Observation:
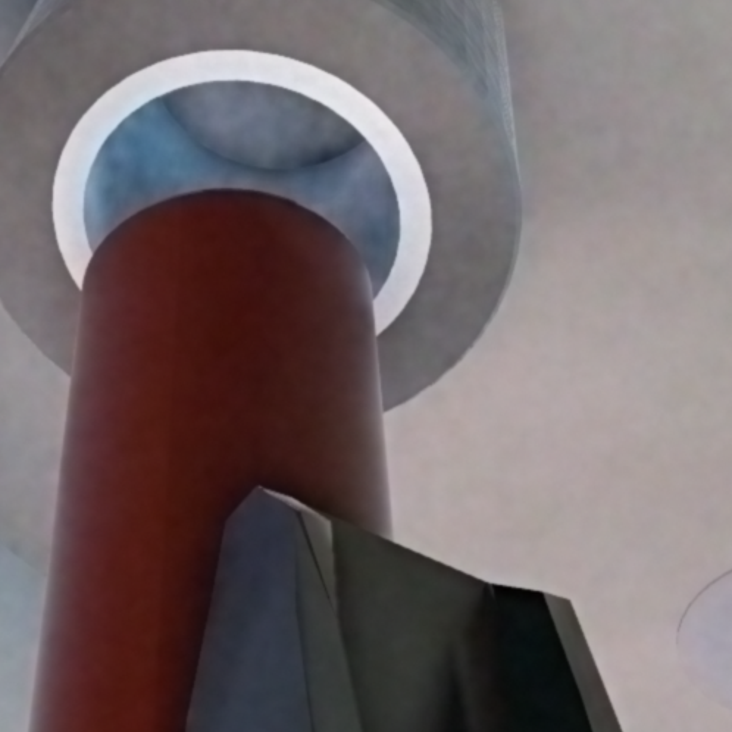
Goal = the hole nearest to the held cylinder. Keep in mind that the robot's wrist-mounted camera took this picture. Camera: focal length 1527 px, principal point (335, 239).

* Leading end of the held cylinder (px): (227, 296)
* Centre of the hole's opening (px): (241, 224)
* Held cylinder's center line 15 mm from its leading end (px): (225, 415)
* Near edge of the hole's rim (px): (269, 83)
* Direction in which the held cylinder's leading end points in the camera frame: [-0.04, -0.65, 0.76]
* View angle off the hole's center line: 31.5 degrees
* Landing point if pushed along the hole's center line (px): (235, 257)
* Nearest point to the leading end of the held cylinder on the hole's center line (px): (233, 262)
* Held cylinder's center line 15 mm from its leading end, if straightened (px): (208, 394)
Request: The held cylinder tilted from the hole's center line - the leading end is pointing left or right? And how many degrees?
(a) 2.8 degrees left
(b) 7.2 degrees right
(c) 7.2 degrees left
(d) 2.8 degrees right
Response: c
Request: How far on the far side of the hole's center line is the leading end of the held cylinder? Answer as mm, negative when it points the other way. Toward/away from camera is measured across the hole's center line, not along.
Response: 3.8
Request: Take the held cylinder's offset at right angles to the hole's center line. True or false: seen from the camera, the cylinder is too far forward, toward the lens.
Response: False
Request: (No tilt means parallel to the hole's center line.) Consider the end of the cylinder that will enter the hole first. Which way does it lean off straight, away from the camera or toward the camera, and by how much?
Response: Toward the camera, 8.2°
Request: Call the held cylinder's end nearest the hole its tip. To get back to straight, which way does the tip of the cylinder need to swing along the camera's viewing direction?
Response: Away from the camera
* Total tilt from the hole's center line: 10.9 degrees
